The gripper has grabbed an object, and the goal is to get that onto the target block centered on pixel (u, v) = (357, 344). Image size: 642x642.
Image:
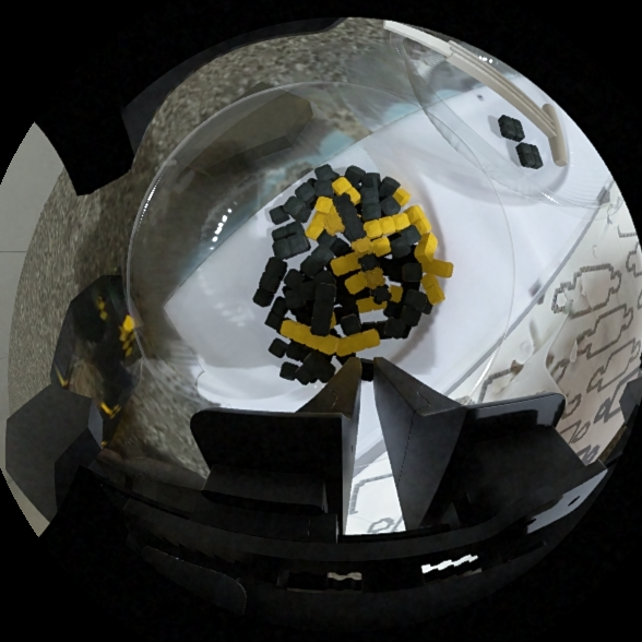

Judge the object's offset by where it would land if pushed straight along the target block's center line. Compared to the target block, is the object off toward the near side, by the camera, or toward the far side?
Toward the far side, 10.5 mm.
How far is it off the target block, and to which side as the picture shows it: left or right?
2.4 mm to the right
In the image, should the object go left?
Yes
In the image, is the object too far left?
No
